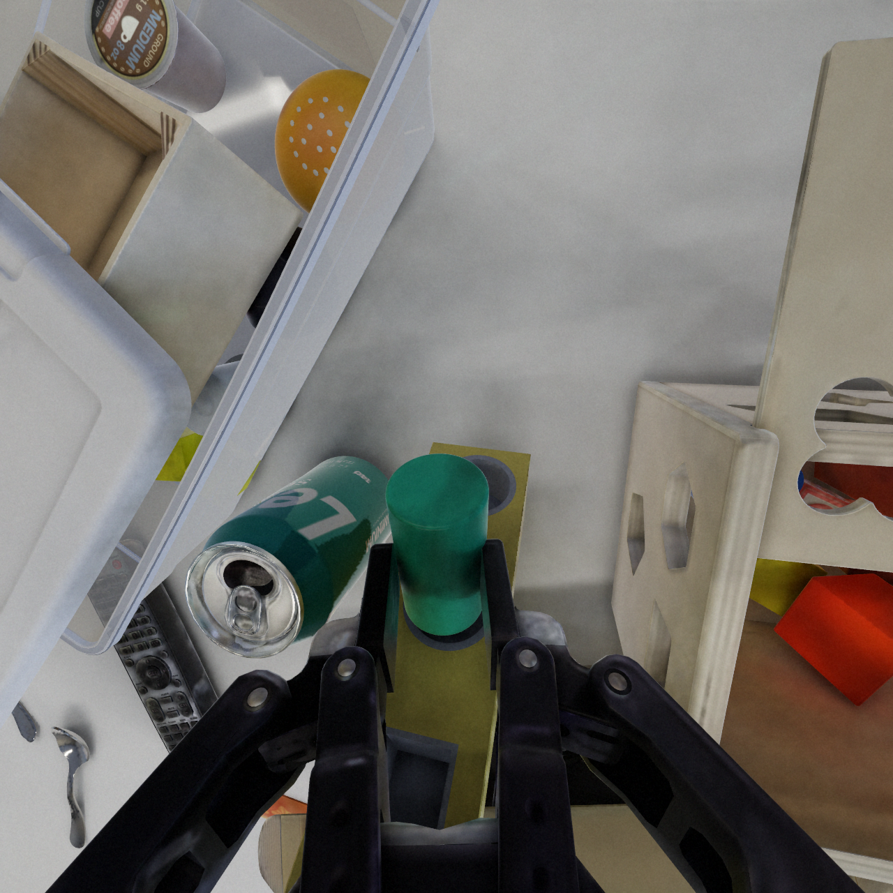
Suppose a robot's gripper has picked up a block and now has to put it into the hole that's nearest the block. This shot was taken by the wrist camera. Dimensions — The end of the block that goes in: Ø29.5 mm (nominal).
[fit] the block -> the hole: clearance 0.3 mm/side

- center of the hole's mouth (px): (450, 602)
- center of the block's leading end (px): (444, 598)
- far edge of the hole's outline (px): (444, 566)
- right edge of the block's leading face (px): (483, 592)
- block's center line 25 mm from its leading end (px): (441, 558)
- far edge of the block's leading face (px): (439, 564)
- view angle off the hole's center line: 24°
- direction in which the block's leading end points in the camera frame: [0.04, 0.74, 0.67]
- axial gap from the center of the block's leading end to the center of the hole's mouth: 5.0 mm
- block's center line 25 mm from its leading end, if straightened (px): (439, 565)
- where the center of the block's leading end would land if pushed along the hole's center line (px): (445, 603)
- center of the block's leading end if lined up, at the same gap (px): (449, 596)
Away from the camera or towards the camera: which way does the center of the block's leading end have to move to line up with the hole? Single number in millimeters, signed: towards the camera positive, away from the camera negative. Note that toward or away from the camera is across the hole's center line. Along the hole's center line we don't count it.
-0.3
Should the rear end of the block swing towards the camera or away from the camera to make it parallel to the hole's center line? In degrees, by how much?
5° towards
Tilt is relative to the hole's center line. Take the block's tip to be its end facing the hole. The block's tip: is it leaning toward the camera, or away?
toward
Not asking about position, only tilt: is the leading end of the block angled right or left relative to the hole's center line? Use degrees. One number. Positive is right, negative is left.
-2
